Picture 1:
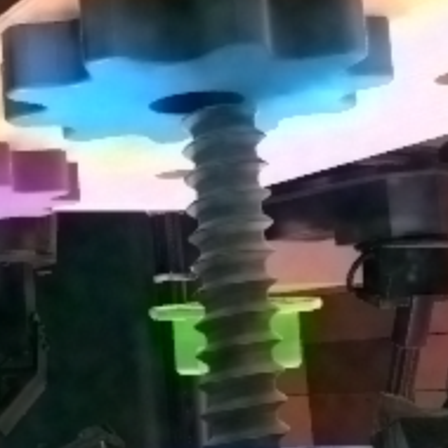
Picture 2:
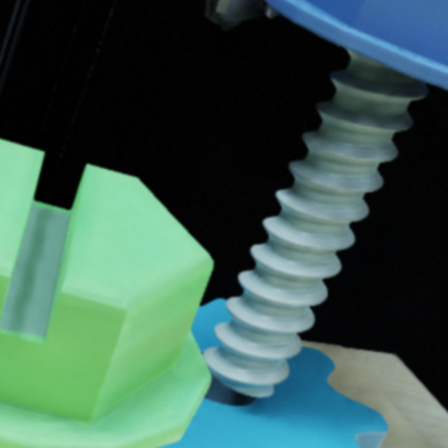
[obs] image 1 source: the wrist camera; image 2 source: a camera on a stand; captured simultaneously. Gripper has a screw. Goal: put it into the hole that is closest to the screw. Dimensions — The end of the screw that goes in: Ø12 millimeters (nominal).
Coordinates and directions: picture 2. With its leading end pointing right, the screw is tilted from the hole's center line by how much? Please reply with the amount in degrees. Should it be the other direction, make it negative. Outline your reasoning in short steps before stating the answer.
Leading end at (234, 378)
50 mm back along its center line: (402, 24)
If it were straight, that would be at (399, 27)
The difference has a component of 1.4 px right
At about 8.6 px/mm, that's 1.4 / 8.6 = 0.2 mm
Its back end leans asin(0.2 / 50) = 0° that way
Answer: 0
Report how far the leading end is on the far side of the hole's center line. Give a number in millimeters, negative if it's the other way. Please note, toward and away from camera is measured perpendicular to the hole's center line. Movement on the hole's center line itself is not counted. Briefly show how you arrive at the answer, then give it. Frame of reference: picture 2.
Picture 2: leading end at (234, 378), hole at (212, 376)
Picture 1: leading end at (218, 112), hole at (196, 103)
Let g be the gap along the axis, d the offset away from picture 2's camera, and s the offset to the right in picture 2
s ≈ 2.8 mm
In picture 2 it looks 1.0 mm out along the axis: 0.9 g + 0.45 d = 1.0
In picture 1 it looks 1.5 mm out along the axis: 0.97 g - 0.22 d - 0.07 s = 1.5
Solving: g = 1.5 mm, d = -0.9 mm
Answer: -0.9
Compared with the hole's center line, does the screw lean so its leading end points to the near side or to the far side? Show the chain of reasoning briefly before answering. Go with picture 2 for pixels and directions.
If it were straight, the screw would be seen about 64° from end-on
It's seen about 68° from end-on
Its back end leans 68 - 64 = 4° to the far side, so its leading end points to the near side
Answer: Near side
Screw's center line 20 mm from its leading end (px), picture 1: (228, 254)
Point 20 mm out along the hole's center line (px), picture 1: (209, 246)
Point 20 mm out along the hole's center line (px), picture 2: (270, 251)
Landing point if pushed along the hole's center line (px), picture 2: (230, 387)
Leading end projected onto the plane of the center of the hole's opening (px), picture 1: (217, 101)
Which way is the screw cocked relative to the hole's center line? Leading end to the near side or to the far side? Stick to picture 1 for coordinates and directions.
Far side
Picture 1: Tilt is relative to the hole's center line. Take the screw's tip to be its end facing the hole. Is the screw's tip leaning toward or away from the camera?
It's leaning away from the camera.
